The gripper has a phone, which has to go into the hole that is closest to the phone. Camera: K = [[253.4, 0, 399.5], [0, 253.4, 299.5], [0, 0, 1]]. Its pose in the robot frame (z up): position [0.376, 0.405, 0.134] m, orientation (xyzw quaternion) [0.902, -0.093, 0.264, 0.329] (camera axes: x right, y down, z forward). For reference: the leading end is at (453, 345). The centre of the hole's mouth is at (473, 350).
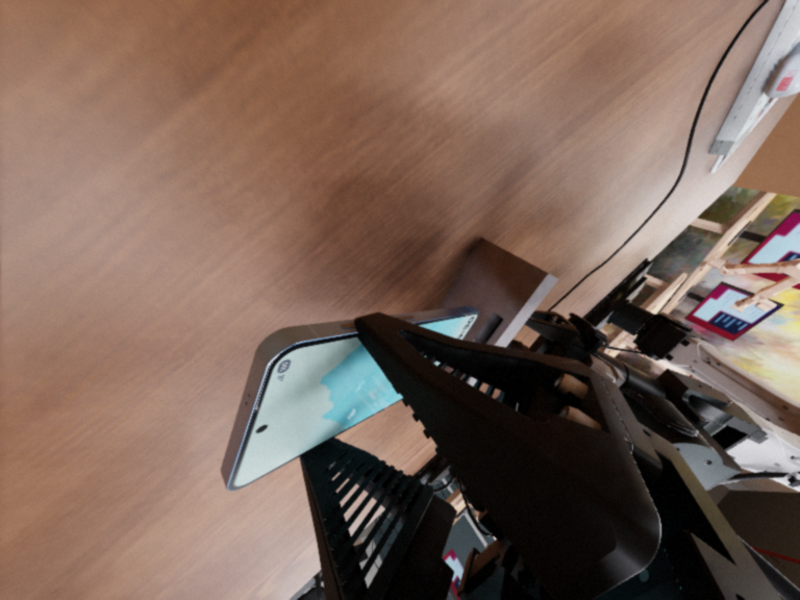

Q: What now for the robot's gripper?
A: Swing the phone's rear end 8.4° toward the top of the picture and 7.2° away from the viewer, pivoting on its leading end. Shift the phone 4.7 mm toward the bottom of the picture. Then slide it straight in.
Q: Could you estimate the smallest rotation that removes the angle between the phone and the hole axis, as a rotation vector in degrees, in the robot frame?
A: [-6, -9, -1]
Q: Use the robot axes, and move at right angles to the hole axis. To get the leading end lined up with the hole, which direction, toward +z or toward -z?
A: +z
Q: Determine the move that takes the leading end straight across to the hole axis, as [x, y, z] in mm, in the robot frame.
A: [-1.7, -2.8, 3.5]
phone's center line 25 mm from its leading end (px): (436, 351)
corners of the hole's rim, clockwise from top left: (493, 311), (503, 319), (454, 386), (446, 377)
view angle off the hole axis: 30.4°
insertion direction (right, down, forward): [0.72, 0.10, 0.69]
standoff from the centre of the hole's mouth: 27.5 mm
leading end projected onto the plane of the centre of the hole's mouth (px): (472, 344)
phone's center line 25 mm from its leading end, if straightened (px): (432, 346)
